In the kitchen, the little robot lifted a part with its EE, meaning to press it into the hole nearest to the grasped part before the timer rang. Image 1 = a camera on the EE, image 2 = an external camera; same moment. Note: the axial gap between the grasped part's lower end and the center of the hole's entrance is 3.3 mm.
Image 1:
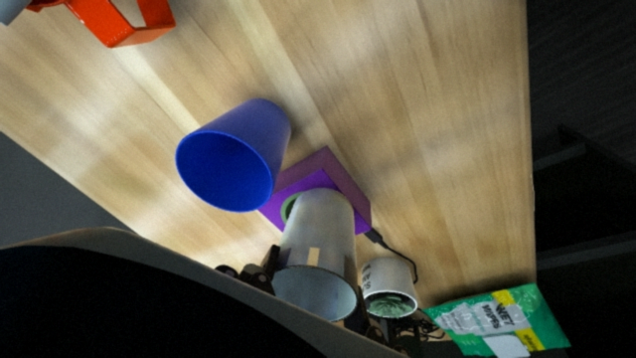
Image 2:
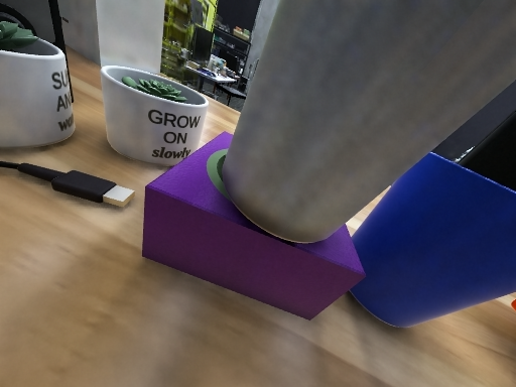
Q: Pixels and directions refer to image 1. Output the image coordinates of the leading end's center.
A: (323, 211)
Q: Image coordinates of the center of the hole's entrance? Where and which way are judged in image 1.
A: (314, 217)
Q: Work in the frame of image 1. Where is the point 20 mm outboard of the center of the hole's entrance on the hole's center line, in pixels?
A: (311, 231)
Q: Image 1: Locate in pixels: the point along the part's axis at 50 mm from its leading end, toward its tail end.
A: (317, 246)
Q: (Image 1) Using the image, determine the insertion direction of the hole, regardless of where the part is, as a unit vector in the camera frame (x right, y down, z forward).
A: [0.13, -0.59, 0.79]
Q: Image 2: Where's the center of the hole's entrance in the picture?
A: (270, 179)
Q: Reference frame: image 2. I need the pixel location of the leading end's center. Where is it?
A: (278, 193)
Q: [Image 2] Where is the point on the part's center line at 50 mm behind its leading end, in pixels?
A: (341, 99)
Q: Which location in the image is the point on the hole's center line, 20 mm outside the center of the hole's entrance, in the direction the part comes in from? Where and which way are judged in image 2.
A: (284, 151)
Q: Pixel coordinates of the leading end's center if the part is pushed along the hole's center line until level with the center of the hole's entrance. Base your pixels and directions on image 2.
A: (276, 197)
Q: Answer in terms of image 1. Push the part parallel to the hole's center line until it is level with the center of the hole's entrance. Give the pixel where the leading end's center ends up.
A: (323, 209)
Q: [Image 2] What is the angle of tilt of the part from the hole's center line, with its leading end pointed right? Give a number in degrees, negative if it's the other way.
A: -4
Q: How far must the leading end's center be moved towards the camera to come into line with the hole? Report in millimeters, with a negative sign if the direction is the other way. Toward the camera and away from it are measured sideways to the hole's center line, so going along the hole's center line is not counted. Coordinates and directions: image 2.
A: -16
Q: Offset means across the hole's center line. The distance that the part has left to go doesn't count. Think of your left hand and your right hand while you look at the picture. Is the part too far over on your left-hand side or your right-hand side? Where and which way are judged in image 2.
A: It's too far over on the right-hand side.
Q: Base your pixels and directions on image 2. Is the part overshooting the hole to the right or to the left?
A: right
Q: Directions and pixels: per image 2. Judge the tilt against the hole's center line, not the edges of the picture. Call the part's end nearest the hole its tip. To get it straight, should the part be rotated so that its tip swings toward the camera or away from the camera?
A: Toward the camera
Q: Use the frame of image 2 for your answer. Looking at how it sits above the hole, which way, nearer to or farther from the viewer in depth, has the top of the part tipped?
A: Toward the viewer
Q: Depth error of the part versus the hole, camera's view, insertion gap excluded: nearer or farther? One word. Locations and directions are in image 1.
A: nearer
